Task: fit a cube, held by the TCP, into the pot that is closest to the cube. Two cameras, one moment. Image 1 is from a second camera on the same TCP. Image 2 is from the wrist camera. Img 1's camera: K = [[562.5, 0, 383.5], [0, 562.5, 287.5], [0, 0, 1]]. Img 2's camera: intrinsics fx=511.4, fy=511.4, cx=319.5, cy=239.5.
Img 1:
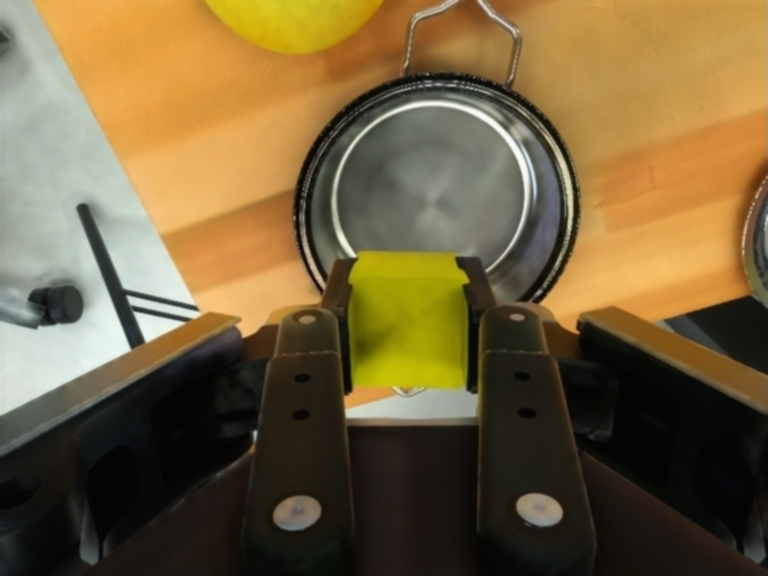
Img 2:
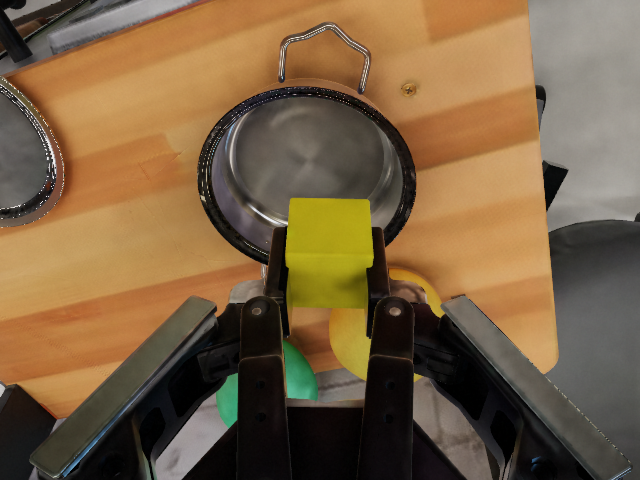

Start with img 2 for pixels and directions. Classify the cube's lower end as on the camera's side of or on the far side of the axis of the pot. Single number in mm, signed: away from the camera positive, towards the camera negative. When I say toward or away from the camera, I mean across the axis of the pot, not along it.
-11

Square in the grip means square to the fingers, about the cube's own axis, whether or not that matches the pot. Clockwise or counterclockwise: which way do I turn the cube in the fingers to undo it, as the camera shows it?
counterclockwise

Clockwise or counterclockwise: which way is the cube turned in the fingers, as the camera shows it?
clockwise

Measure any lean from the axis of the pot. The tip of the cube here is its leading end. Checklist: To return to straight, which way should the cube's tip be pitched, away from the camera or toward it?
The tip should be pitched 7° away from the camera.
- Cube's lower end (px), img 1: (406, 299)
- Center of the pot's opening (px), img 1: (436, 225)
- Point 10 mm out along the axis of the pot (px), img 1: (438, 234)
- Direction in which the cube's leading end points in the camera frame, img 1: [0.03, -0.28, 0.96]
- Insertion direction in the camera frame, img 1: [0.01, -0.41, 0.91]
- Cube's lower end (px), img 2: (328, 225)
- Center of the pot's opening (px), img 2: (306, 192)
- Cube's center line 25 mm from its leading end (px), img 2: (328, 274)
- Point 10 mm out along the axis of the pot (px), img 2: (304, 204)
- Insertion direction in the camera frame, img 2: [0.04, -0.62, 0.78]
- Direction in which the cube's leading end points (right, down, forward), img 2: [0.02, -0.72, 0.70]
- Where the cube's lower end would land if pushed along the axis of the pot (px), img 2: (330, 173)
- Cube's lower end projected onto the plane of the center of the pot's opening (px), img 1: (403, 253)
